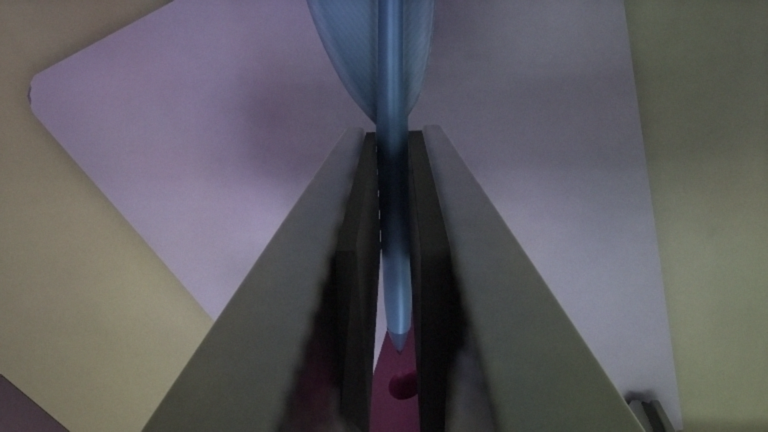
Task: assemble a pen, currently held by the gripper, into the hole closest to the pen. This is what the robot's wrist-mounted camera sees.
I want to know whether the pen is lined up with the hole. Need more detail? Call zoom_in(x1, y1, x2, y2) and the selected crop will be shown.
zoom_in(320, 220, 500, 400)
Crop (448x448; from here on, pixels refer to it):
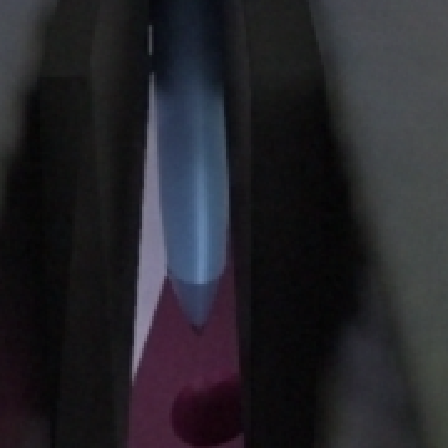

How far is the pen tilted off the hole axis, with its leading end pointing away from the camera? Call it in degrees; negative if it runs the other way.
-1

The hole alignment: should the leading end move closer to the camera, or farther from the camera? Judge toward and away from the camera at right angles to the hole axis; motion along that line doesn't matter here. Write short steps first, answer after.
Leading end at [198, 334], hole at [213, 408]
Gap along the axis ≈ 3.4 mm
Pushed straight in, it lands at [208, 356]
Its miss has a component of 48.9 px farther from the camera
Scale that way ≈ 7.69 px/mm
Offset = 48.9 / 7.69 = 6.4 mm
So: closer

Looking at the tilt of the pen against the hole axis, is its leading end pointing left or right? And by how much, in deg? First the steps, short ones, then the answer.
Leading end at [198, 334]
30 mm back along its center line: [185, 81]
If it were straight, that would be at [99, 112]
The difference has a component of 91.3 px right
At about 10.95 px/mm, that's 91.3 / 10.95 = 8.3 mm
Its back end leans asin(8.3 / 30) = 16° that way, so its leading end points left
So: 16° left

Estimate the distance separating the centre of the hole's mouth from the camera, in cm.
11.3 cm

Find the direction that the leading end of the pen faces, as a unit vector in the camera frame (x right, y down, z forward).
[0.06, 0.91, 0.41]
